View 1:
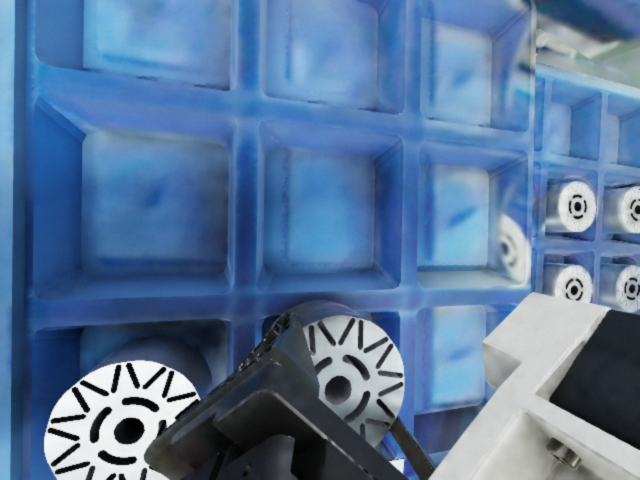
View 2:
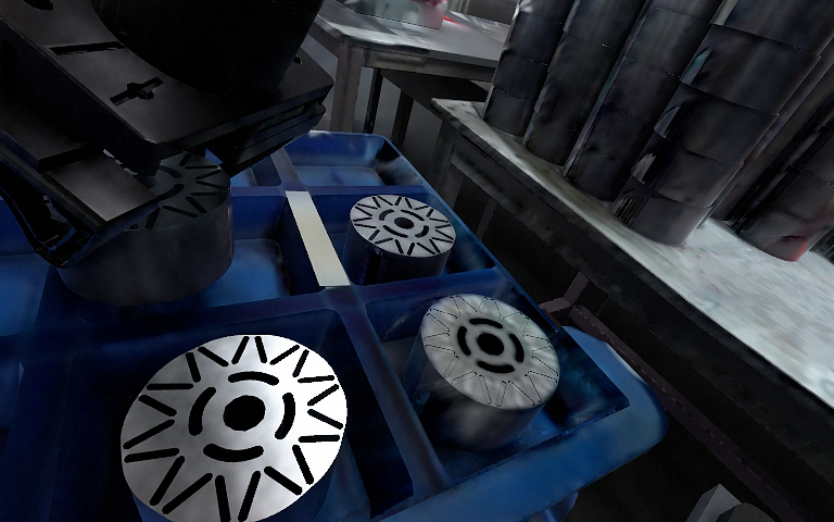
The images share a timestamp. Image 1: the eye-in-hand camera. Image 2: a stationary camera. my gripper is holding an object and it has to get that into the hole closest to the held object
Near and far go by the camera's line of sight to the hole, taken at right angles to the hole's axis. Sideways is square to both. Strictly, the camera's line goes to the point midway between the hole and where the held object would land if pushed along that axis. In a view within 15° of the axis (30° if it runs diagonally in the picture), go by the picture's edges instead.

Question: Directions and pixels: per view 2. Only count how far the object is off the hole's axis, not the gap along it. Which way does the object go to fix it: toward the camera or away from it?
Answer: Away from the camera, 10.4 mm.

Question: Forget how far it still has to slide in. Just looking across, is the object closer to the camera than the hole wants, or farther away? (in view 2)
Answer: closer

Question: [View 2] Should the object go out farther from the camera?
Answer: Yes

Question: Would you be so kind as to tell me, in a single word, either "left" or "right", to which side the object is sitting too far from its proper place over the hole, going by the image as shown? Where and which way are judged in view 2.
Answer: left

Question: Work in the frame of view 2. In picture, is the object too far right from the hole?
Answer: No
